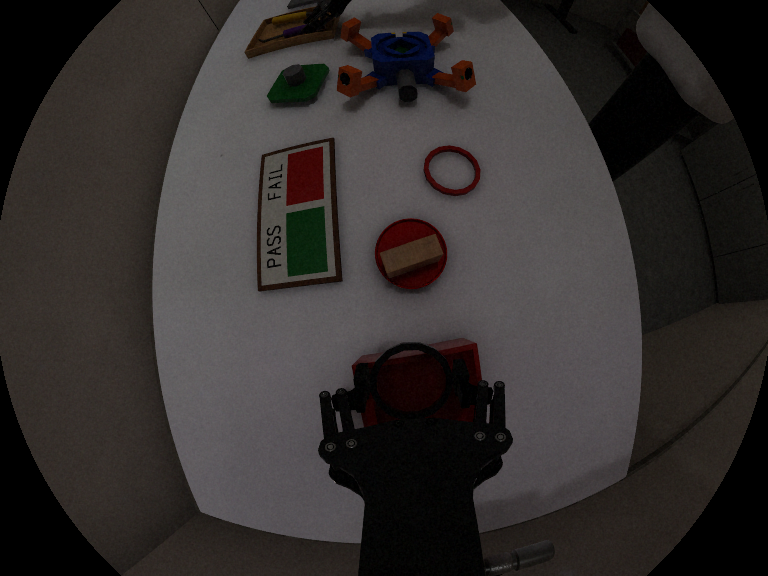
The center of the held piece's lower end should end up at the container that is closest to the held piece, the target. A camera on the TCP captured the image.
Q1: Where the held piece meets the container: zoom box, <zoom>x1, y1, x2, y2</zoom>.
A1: <zoom>240, 230, 550, 540</zoom>
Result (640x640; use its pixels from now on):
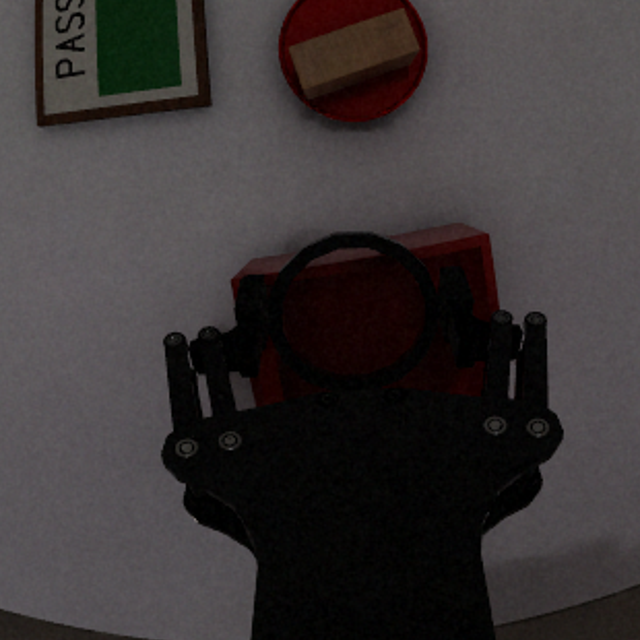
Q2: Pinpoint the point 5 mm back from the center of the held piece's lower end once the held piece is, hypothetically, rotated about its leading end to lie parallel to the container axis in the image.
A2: (353, 315)
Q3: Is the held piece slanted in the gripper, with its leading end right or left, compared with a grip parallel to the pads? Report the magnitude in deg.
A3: Hard to tell from this view: somewhere between 3 deg left and 26 deg right. I'd look again from closer, or from another side.
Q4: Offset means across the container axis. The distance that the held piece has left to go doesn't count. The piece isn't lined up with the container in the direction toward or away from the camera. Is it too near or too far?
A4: Too near
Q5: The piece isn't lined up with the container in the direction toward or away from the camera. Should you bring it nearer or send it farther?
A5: Farther
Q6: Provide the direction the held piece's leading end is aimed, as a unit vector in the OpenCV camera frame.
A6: [0.07, 0.02, 1.00]
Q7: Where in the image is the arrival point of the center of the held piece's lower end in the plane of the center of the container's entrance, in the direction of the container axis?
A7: (352, 308)
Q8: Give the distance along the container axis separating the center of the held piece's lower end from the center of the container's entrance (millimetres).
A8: 6
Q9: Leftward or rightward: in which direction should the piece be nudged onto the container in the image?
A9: Rightward
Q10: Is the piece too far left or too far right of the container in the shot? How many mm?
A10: Left, 5 mm
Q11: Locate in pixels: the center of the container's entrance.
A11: (380, 381)
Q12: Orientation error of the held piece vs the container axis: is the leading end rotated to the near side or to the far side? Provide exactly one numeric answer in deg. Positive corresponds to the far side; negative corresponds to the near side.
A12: -4
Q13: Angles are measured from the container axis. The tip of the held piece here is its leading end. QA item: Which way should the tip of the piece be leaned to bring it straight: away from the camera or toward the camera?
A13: The tip should be leaned 4° away from the camera.
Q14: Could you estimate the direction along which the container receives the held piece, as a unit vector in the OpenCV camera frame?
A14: [0.07, 0.09, 0.99]
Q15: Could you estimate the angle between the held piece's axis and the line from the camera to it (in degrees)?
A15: 19
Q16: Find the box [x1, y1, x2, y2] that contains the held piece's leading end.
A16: [269, 230, 436, 386]
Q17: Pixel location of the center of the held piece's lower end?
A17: (353, 312)
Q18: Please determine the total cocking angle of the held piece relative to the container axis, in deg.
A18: 4
